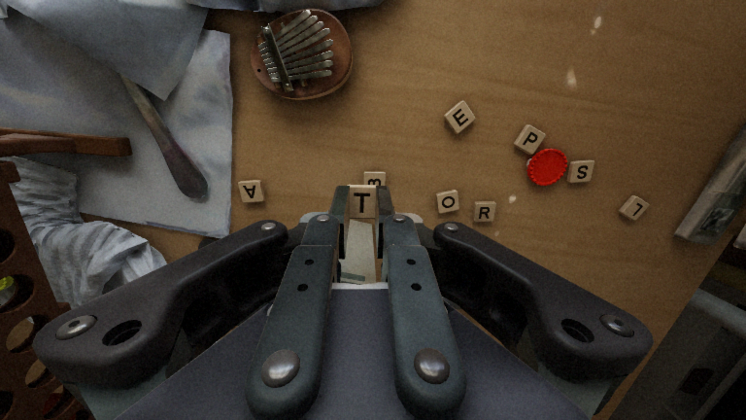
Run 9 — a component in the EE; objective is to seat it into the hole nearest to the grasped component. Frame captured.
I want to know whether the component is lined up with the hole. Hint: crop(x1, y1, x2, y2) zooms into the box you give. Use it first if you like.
crop(270, 150, 440, 320)
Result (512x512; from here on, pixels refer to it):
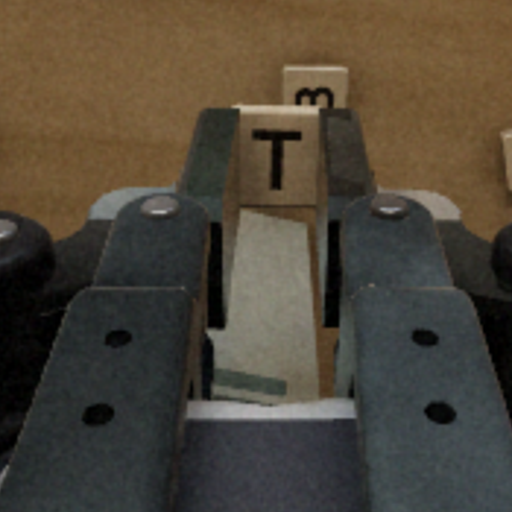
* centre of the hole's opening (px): (235, 379)
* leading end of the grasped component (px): (277, 206)
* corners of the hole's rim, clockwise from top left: (185, 361), (285, 380), (285, 397), (181, 378)
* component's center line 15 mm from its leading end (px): (278, 128)
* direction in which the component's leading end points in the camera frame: [-0.03, 0.96, 0.27]
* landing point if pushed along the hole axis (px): (239, 362)
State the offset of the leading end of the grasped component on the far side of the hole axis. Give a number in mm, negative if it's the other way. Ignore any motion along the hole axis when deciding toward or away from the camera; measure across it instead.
6.3
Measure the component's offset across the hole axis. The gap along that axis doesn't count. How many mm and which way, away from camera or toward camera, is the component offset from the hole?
6.3 mm away from the camera.
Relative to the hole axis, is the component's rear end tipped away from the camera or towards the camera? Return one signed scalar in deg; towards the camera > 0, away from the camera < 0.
-3
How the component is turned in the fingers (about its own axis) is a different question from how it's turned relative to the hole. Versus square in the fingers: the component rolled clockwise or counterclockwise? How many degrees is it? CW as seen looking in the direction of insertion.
0 degrees
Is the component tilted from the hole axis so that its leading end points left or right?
right
